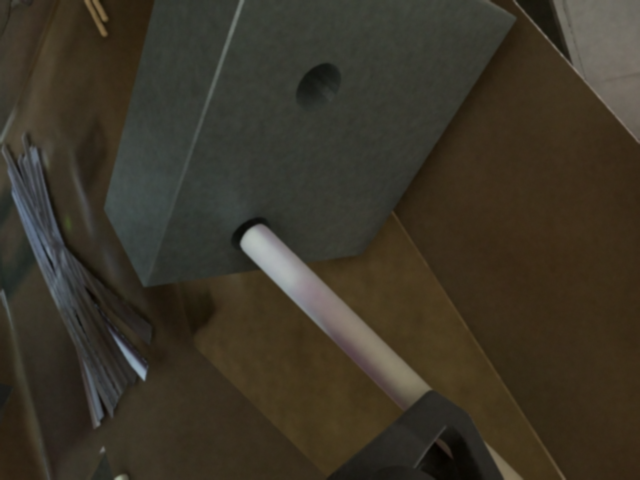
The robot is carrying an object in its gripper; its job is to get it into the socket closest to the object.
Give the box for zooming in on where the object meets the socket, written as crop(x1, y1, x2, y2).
crop(190, 210, 360, 380)
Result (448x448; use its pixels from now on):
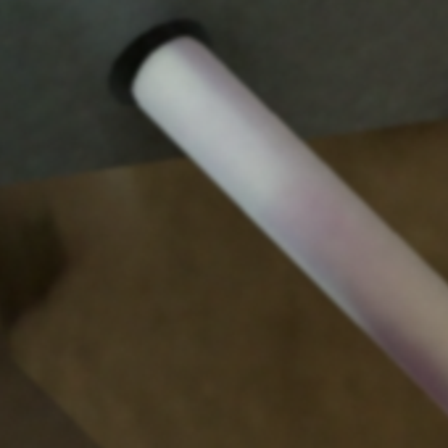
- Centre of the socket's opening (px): [160, 63]
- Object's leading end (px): [160, 64]
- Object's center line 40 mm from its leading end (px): [363, 264]
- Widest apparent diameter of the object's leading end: 83 px
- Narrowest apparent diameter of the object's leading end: 35 px
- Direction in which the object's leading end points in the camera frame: [-0.69, -0.64, 0.33]
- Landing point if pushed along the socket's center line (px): [155, 57]
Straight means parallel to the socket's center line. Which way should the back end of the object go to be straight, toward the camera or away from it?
Toward the camera, by 10°.
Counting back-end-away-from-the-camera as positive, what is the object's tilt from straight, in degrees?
10 degrees
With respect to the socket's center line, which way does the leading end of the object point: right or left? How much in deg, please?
Left, 9 degrees
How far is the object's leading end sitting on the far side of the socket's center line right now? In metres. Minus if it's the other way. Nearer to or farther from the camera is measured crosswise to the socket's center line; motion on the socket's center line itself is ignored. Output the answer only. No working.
-0.002
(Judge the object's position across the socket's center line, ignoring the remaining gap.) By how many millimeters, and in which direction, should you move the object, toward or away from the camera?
2 mm away from the camera
